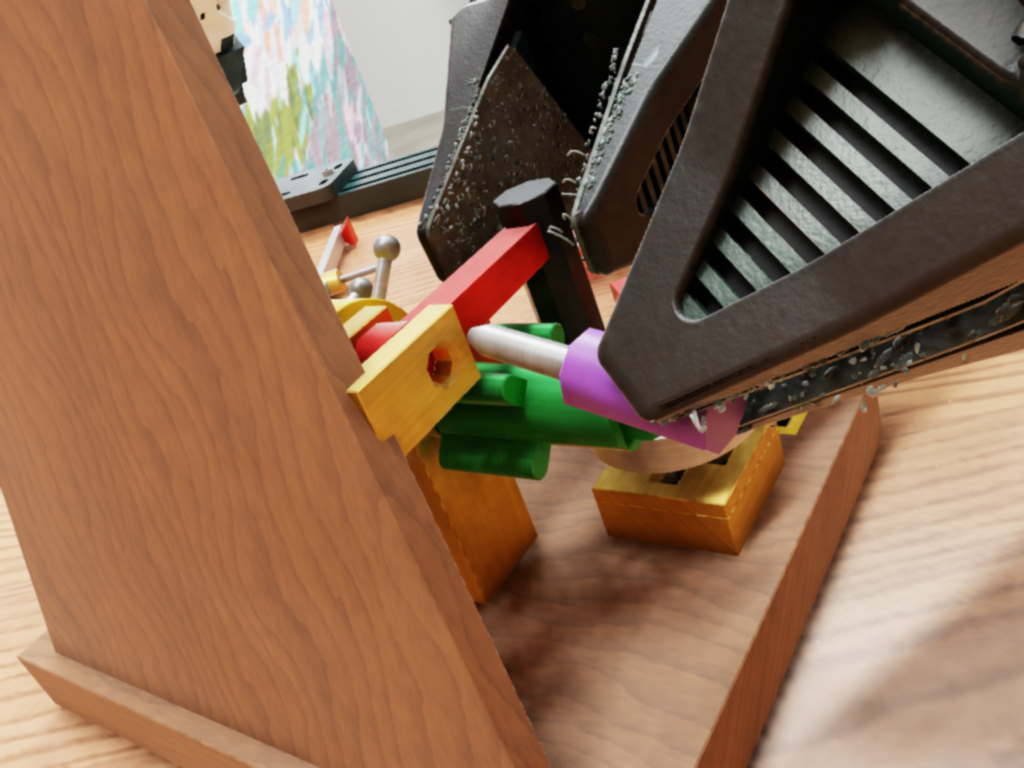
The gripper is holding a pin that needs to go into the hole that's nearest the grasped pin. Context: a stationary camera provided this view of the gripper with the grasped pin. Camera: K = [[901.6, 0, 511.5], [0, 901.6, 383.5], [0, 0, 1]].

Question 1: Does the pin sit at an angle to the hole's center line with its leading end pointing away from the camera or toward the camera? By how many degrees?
Away, 2°
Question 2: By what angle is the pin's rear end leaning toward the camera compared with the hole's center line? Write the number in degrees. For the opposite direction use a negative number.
+2
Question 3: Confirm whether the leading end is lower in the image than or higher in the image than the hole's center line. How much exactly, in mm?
Higher, 5 mm
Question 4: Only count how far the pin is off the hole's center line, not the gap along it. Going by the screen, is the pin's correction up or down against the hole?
The correction is down on the screen.
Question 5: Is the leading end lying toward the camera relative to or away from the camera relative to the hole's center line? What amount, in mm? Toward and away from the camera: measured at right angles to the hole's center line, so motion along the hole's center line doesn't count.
Away, 4 mm
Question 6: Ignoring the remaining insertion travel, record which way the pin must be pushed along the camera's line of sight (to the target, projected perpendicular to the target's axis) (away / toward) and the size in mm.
Toward, 4 mm
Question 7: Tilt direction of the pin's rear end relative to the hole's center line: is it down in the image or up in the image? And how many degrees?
Down, 13°
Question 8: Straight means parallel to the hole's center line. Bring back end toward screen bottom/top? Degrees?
Toward screen top, 13°
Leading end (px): (471, 335)
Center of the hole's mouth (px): (443, 364)
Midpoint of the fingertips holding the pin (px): (650, 400)
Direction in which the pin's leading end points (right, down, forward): [-0.76, -0.25, 0.60]
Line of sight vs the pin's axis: 50°
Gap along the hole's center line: 3 mm
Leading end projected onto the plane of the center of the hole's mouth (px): (460, 335)
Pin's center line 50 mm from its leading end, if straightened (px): (734, 335)
